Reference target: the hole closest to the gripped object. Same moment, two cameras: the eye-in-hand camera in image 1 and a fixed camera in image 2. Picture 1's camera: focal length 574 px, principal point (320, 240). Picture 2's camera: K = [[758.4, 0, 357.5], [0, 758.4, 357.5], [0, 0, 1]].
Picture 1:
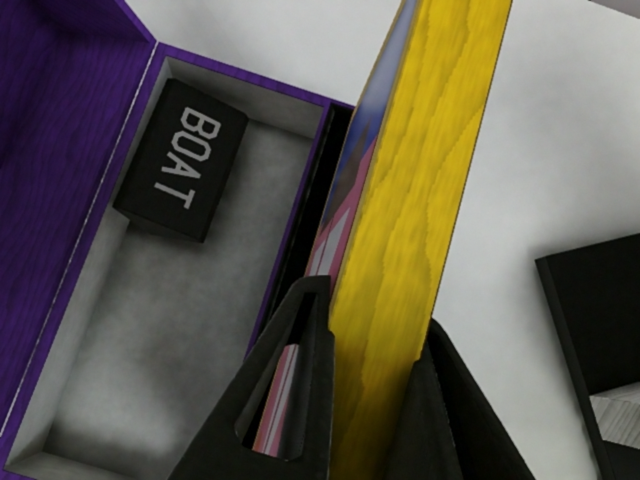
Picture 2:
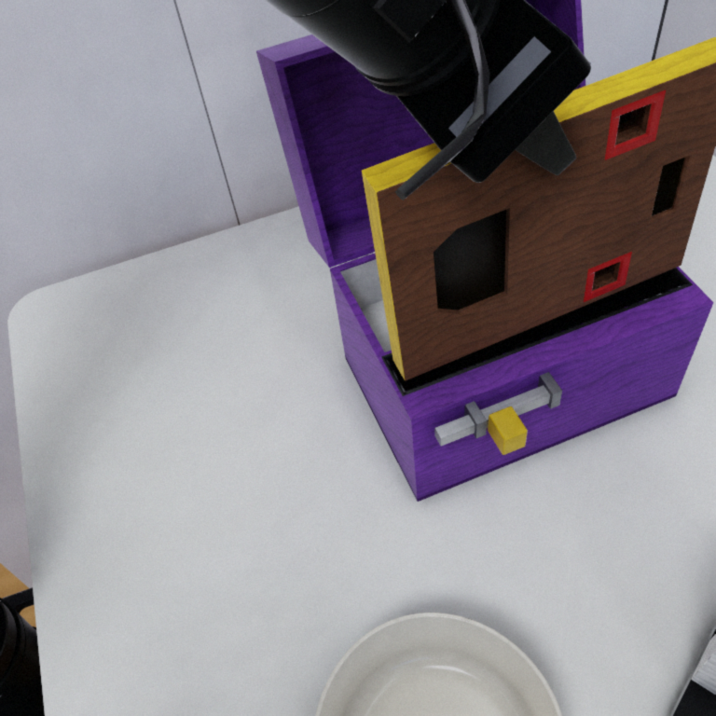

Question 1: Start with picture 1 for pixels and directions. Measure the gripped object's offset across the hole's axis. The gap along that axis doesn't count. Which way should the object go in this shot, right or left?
It should go left.
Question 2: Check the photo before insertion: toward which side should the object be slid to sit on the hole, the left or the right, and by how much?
The left, 3 mm
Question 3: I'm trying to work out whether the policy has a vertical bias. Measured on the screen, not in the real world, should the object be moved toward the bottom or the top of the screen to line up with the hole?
Top
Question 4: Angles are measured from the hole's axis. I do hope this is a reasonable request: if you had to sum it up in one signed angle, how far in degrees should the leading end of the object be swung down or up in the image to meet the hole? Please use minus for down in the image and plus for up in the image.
-3°
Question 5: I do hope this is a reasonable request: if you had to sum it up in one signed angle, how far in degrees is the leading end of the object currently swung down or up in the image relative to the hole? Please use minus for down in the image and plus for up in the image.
+3°
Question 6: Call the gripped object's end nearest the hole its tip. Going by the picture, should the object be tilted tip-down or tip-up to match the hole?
tip-down
